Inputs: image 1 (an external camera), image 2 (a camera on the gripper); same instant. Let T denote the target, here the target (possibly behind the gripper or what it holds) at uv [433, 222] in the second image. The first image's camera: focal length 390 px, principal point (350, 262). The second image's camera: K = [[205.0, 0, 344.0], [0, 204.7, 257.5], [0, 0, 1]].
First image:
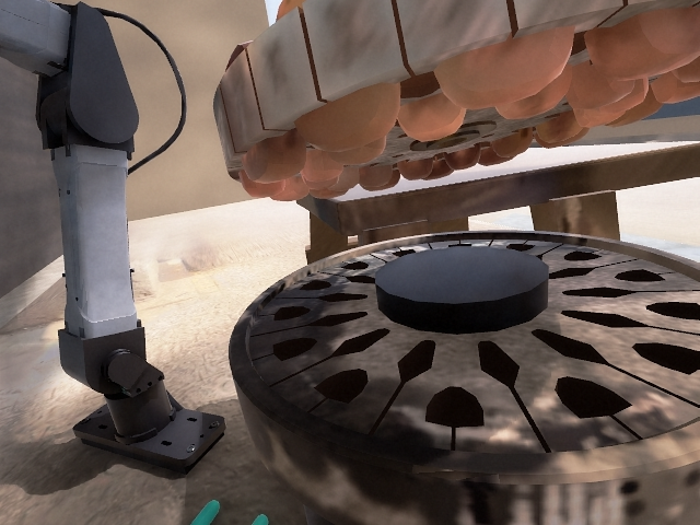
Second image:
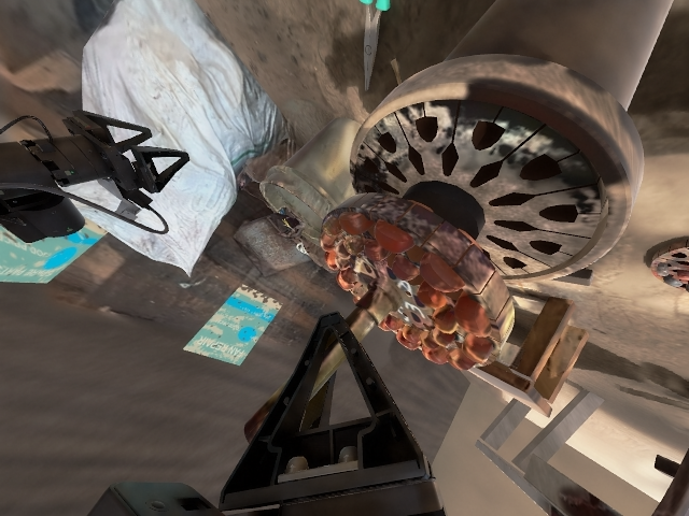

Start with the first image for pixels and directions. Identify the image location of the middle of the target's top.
(456, 269)
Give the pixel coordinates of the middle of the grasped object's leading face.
(455, 158)
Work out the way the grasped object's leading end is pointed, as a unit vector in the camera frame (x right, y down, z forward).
[0.21, 0.98, 0.08]
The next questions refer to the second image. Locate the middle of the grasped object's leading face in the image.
(405, 271)
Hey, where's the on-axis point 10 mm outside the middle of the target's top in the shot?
(426, 232)
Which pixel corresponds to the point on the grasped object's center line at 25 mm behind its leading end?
(384, 294)
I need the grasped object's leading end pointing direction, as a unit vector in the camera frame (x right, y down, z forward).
[0.69, -0.62, 0.36]
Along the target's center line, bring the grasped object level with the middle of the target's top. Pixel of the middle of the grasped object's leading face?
(431, 231)
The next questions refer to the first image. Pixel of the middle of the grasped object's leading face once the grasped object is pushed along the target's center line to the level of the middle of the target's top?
(462, 279)
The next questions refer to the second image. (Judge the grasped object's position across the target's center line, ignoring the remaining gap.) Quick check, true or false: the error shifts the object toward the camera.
False
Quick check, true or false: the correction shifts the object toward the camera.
True
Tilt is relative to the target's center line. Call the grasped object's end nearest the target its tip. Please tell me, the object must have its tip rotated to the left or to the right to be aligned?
To the left.
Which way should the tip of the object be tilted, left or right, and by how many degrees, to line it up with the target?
Left, 8 degrees
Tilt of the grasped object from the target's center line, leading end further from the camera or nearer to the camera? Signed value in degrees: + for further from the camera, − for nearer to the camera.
10
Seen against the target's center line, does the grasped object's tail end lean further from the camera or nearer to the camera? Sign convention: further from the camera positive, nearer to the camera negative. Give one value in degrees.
-10
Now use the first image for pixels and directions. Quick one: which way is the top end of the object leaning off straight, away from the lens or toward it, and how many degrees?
Away from the lens, 11°
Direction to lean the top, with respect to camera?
Toward the camera.
